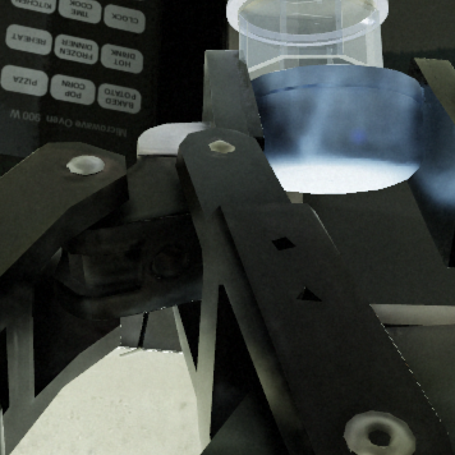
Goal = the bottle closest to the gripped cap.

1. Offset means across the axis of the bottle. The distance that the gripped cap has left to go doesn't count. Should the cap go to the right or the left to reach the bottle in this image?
The left
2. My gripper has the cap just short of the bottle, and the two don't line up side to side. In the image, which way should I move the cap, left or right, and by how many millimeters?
Left, 3.3 mm
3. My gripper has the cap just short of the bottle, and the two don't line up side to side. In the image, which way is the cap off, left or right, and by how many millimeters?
Right, 3.3 mm
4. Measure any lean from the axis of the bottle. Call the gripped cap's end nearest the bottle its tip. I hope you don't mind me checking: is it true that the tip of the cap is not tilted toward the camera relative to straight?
No
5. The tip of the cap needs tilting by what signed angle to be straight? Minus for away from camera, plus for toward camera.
-3°
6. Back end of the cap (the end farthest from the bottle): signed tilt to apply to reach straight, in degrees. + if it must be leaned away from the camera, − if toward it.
-3°
